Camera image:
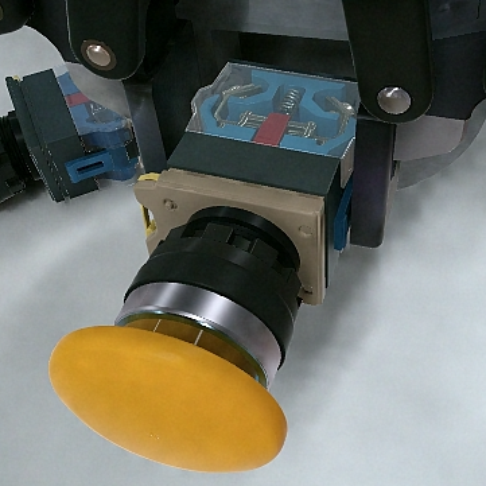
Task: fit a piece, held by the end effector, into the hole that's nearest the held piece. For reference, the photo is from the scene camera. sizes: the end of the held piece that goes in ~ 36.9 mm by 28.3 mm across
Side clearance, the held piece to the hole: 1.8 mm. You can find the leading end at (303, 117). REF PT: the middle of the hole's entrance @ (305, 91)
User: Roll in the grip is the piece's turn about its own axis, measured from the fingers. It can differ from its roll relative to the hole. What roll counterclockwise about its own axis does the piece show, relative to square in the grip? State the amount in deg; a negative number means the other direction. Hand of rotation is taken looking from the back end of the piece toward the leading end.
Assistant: 1

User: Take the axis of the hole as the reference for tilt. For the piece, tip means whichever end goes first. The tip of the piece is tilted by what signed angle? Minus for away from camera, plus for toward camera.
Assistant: -7°

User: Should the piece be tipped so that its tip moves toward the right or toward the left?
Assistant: Its tip should move toward the left.

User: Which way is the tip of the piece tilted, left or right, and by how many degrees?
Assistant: Right, 8 degrees

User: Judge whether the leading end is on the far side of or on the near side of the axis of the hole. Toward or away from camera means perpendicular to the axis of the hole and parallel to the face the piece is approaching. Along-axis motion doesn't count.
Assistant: Far side
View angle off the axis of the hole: 46°
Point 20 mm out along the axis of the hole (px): (289, 156)
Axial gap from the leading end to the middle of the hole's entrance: 5 mm
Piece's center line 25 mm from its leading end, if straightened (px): (283, 204)
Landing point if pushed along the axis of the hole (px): (306, 100)
